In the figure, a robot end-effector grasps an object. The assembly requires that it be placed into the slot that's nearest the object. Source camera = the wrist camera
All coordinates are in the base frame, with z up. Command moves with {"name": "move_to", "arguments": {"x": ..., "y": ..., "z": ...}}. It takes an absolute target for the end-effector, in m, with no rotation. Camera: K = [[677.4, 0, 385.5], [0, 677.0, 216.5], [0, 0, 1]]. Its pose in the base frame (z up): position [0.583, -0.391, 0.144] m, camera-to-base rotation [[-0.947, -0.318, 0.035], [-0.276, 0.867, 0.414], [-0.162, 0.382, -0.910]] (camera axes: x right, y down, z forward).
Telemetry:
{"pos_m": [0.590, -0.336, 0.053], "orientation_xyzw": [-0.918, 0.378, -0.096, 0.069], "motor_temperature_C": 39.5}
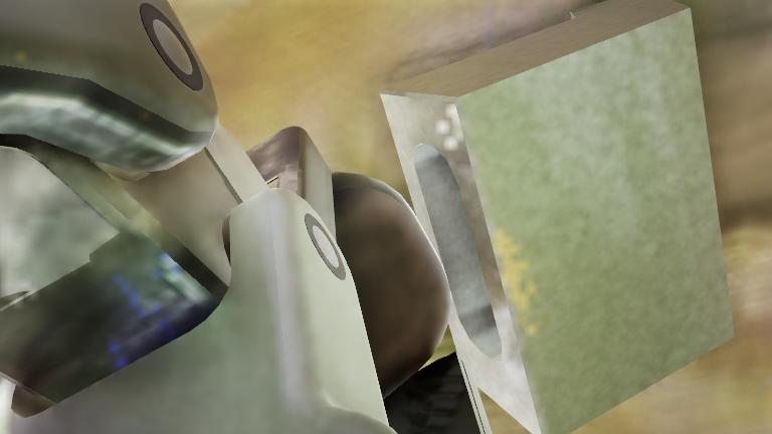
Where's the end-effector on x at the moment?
0.590

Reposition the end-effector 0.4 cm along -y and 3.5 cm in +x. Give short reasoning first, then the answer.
Now at [0.590, -0.336, 0.053]
Move by [0.035, -0.004, 0.000]
x: 0.590 + 0.035 = 0.625
y: -0.336 - 0.004 = -0.340
z: 0.053 + 0.000 = 0.053
Answer: {"name": "move_to", "arguments": {"x": 0.625, "y": -0.340, "z": 0.053}}

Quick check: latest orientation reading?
[-0.918, 0.378, -0.096, 0.069]
